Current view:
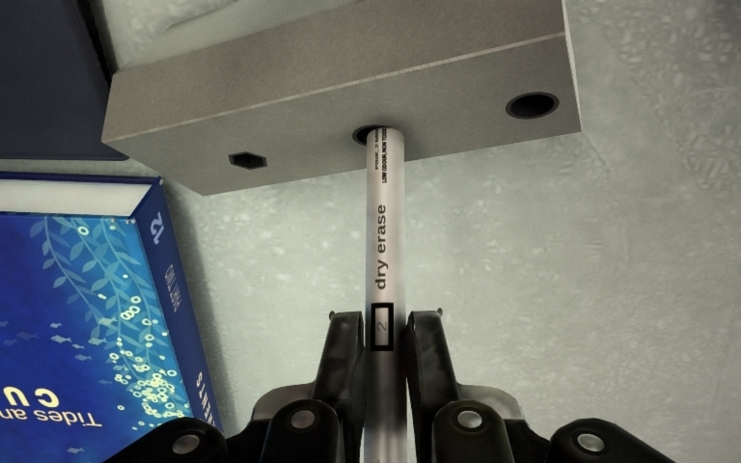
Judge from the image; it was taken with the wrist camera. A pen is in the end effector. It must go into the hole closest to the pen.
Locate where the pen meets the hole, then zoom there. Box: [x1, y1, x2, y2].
[300, 70, 490, 260]
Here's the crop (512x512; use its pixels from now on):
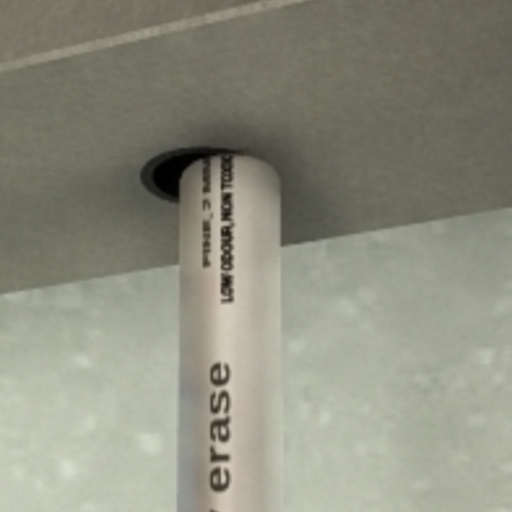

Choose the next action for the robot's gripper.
Move the pen 3 mm to the left and 5 mm further from the camera. Then slide it straight in.

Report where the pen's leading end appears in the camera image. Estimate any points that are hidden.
[229, 174]

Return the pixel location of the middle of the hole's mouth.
[203, 177]

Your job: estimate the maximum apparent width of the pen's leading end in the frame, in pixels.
99

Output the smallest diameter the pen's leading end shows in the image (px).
46

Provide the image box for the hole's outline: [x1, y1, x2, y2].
[152, 152, 254, 201]

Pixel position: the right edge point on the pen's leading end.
[279, 174]

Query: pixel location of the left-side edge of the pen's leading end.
[180, 174]

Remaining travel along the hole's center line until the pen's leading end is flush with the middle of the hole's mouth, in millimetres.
2 mm

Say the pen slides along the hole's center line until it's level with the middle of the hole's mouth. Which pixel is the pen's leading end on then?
[229, 156]

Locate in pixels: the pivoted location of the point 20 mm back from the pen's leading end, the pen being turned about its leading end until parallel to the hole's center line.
[228, 356]

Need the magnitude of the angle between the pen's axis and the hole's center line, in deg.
1
